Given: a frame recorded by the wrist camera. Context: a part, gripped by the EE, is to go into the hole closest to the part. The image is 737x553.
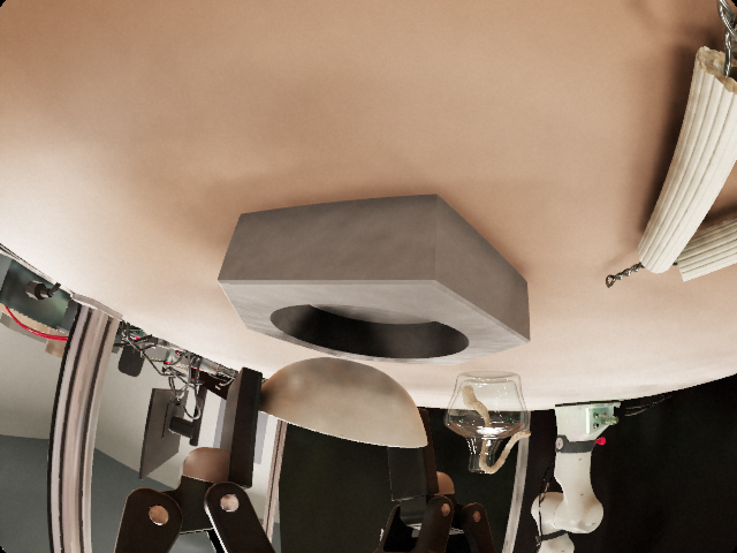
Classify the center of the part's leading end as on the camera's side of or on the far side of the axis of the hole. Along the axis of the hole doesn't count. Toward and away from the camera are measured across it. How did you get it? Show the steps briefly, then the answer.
Leading end at (351, 363), hole at (368, 339)
Gap along the axis ≈ 5.6 mm
Pushed straight in, it lands at (353, 349)
Its miss has a component of 11.9 px away from the camera
Scale that way ≈ 0.57 px/mm
Offset = 11.9 / 0.57 = 20.9 mm
So: far side

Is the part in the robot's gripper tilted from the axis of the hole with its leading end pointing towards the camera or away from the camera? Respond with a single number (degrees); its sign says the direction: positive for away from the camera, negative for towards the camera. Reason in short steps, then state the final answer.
If it were straight, the part would be seen about 82° from end-on
It's seen about 83° from end-on
Its tail end leans 83 - 82 = 1° away from the camera, so its leading end points towards the camera
So: -1

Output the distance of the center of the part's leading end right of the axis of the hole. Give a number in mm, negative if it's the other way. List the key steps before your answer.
Leading end at (351, 363), hole at (368, 339)
Gap along the axis ≈ 5.6 mm
Pushed straight in, it lands at (353, 349)
Its miss has a component of 12.9 px left
Scale that way ≈ 2.86 px/mm
Offset = 12.9 / 2.86 = 4.5 mm
So: -4.5

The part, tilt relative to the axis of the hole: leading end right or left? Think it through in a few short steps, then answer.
Leading end at (351, 363)
20 mm back along its center line: (339, 414)
If it were straight, that would be at (344, 415)
The difference has a component of 4.4 px left
At about 2.72 px/mm, that's 4.4 / 2.72 = 1.6 mm
Its tail end leans asin(1.6 / 20) = 5° that way, so its leading end points right
So: right

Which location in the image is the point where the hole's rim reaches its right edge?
(463, 350)

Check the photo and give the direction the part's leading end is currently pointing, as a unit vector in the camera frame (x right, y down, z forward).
[0.21, -0.90, 0.39]
